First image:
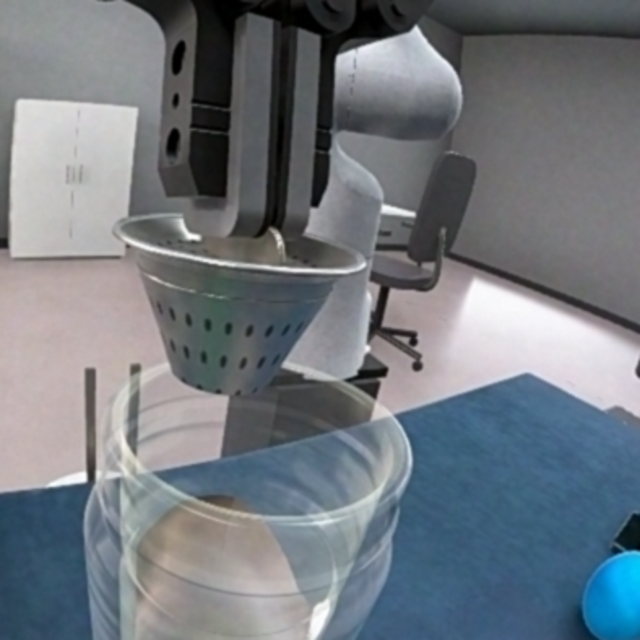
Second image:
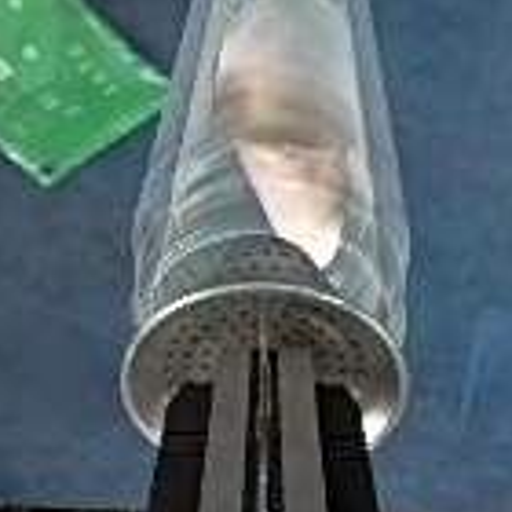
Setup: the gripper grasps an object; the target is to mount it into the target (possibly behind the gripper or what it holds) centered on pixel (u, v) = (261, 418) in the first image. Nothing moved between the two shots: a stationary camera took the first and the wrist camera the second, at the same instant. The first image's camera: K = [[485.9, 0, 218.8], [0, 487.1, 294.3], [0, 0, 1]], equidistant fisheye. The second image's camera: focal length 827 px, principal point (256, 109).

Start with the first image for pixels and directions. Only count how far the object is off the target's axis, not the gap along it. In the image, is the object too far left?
Yes
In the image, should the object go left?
No
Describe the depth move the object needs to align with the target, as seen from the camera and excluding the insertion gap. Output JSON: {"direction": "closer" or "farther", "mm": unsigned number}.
{"direction": "closer", "mm": 12.9}
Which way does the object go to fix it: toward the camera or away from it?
Toward the camera, 12.9 mm.
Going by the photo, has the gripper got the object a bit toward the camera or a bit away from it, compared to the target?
A bit away from the camera, 12.9 mm.
